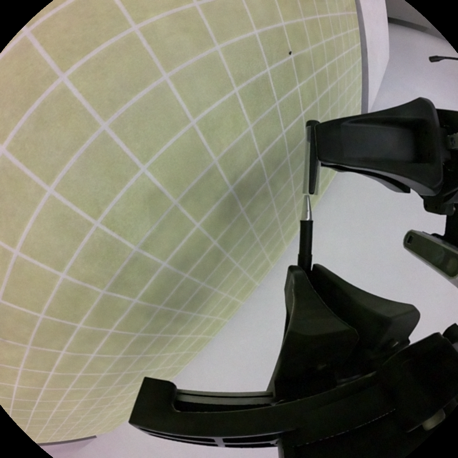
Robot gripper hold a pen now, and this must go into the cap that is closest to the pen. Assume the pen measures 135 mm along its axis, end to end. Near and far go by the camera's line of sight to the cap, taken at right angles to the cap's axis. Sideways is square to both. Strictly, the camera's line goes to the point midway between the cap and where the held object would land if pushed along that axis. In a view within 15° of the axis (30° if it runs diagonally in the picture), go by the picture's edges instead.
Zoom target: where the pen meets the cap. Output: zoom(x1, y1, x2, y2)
zoom(260, 170, 360, 270)
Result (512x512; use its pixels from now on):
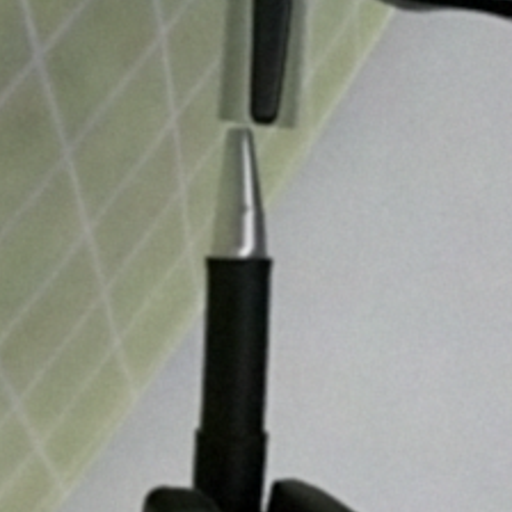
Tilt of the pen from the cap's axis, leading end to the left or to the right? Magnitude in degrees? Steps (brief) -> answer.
Leading end at (239, 128)
30 mm back along its center line: (234, 377)
If it were straight, that would be at (210, 369)
The difference has a component of 25.5 px to the right
At about 7.96 px/mm, that's 25.5 / 7.96 = 3.2 mm
Its tail end leans asin(3.2 / 30) = 6° that way, so its leading end points to the left
Answer: left, 6°
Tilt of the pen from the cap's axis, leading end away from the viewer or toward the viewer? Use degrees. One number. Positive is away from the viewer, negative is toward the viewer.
+6
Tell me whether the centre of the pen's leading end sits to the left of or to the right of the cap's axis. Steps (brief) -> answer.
Leading end at (239, 128), cap at (256, 124)
Gap along the axis ≈ 0.7 mm
Pushed straight in, it lands at (239, 121)
Its miss has a component of 17.2 px to the left
Scale that way ≈ 8.42 px/mm
Offset = 17.2 / 8.42 = 2.0 mm
Answer: left
